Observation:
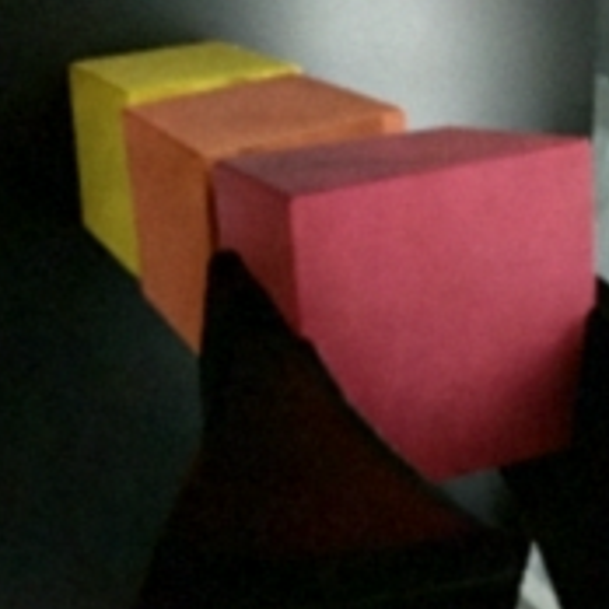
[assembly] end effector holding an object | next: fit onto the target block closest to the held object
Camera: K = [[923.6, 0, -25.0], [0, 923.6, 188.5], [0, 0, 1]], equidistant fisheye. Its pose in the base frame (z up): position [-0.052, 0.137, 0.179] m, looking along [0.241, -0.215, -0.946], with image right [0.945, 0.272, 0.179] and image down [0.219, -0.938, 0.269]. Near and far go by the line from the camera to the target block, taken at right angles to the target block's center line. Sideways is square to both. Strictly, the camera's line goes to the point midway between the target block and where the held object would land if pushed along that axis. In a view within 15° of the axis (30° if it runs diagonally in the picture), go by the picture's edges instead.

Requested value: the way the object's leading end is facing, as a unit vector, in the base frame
[0.24, -0.08, -0.97]
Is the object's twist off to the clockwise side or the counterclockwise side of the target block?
clockwise
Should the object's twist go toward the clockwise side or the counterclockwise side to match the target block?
counterclockwise
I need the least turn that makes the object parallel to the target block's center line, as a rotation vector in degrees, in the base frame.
[5, 14, 0]
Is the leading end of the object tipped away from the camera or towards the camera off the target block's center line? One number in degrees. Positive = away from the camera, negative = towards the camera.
14.6
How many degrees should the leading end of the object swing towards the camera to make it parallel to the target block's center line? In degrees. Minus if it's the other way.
14.6
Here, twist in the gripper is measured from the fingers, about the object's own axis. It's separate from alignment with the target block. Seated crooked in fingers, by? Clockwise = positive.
-5.4°
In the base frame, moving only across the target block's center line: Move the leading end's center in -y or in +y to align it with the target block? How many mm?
0.0 mm
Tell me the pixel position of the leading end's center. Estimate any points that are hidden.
(346, 263)
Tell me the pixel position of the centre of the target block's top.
(317, 246)
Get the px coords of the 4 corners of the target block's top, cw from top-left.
(198, 155), (409, 105), (412, 320), (218, 383)
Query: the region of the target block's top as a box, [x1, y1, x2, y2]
[198, 105, 412, 383]
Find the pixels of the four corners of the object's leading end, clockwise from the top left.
(209, 158), (451, 123), (461, 357), (232, 402)
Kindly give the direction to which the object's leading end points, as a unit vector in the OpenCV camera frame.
[0.03, -0.13, 0.99]
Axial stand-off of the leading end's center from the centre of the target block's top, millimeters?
7.4 mm
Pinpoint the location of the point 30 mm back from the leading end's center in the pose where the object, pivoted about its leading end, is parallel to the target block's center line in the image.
(479, 352)
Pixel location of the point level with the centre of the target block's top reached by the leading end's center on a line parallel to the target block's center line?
(320, 246)
